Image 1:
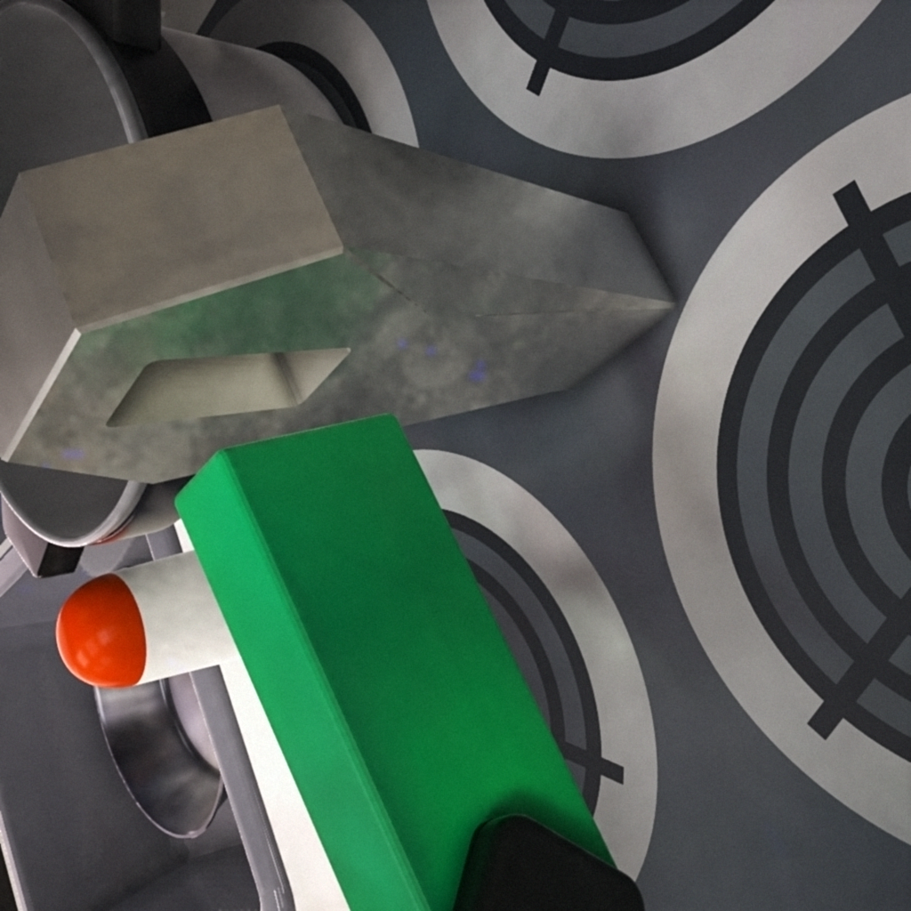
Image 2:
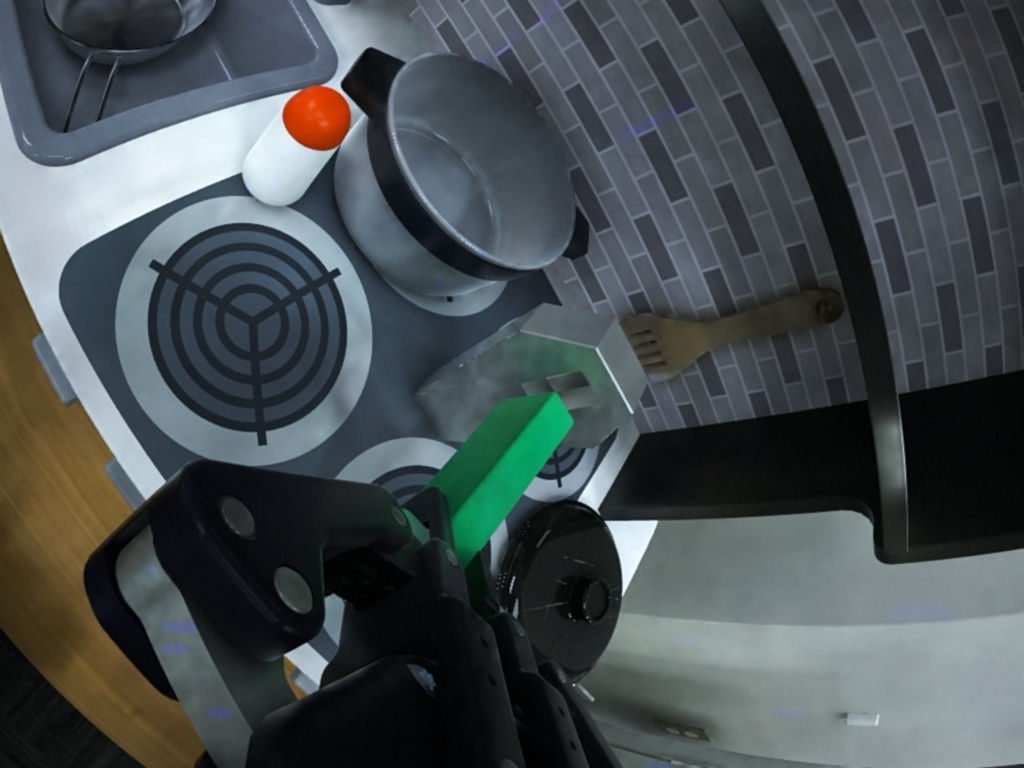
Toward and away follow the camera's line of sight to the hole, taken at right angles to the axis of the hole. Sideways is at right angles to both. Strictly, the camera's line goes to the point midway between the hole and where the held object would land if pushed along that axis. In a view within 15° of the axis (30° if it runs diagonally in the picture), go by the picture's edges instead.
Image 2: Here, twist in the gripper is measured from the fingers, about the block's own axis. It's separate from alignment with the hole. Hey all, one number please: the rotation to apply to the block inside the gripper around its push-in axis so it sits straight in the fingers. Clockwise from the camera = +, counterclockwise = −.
-3.4°
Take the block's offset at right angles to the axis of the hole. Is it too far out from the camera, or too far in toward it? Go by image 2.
Too far out from the camera, 3 mm.
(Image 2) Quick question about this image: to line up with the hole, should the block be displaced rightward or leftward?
It should be displaced rightward.
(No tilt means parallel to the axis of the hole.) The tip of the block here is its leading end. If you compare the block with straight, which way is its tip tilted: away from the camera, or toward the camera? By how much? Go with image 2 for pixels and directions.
Toward the camera, 2.5 degrees
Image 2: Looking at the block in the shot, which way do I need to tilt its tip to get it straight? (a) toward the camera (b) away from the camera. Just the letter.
b
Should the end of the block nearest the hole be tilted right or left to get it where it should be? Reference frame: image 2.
left
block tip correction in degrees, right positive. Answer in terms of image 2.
-3.2
